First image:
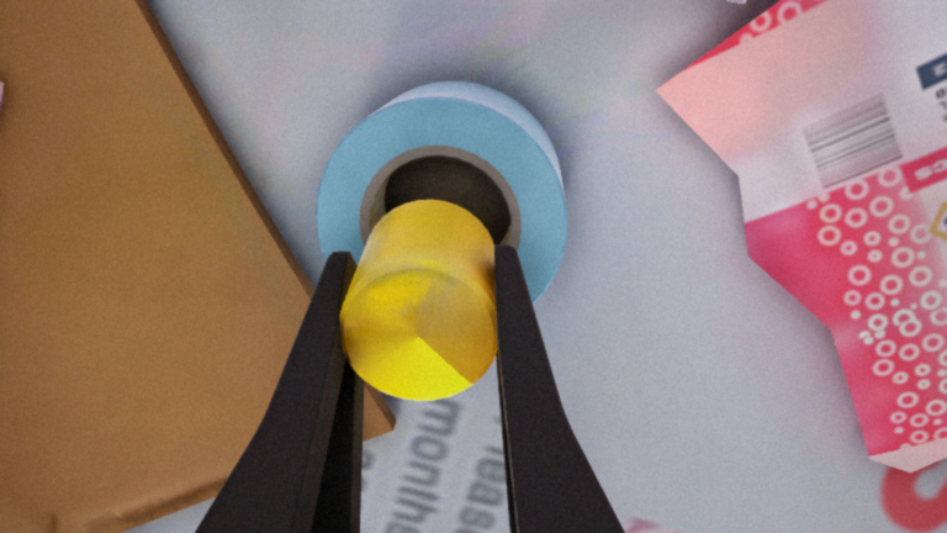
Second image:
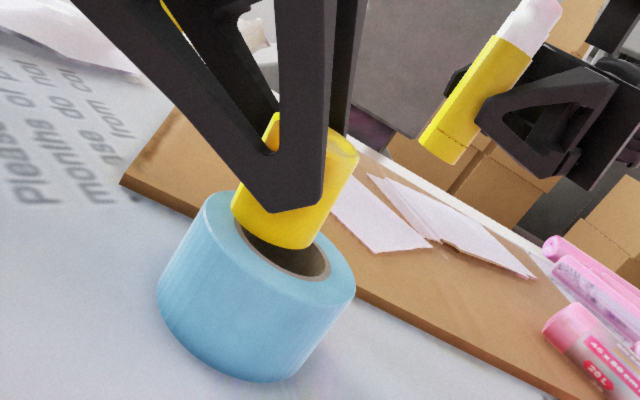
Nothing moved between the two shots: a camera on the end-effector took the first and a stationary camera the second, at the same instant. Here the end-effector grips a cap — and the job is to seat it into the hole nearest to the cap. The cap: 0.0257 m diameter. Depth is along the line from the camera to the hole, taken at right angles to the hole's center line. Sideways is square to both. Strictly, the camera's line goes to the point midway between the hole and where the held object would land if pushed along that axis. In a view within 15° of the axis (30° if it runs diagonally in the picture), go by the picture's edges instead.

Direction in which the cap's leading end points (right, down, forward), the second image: [-0.46, 0.81, 0.36]
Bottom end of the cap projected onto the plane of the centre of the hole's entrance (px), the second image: (268, 227)
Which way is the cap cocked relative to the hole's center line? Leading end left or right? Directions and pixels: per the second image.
Right
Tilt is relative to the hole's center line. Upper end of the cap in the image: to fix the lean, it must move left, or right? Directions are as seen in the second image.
right
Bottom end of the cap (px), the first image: (430, 262)
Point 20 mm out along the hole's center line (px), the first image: (425, 261)
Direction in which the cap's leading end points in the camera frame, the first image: [0.01, -0.41, 0.91]
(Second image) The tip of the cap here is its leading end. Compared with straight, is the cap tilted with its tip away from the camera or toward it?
It's tilted with its tip away from the camera.
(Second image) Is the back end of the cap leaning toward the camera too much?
Yes
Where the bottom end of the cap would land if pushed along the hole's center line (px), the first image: (432, 257)
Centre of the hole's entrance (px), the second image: (284, 242)
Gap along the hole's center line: 3 mm
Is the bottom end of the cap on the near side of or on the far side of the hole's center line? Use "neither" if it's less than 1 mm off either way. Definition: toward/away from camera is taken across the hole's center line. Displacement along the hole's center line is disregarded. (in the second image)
Far side
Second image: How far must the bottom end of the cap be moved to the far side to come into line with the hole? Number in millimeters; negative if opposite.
-3
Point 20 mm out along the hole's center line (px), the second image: (321, 186)
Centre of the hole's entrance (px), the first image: (439, 226)
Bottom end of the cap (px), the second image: (272, 220)
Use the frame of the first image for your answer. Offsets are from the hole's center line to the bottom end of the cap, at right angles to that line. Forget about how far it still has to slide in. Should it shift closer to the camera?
Yes
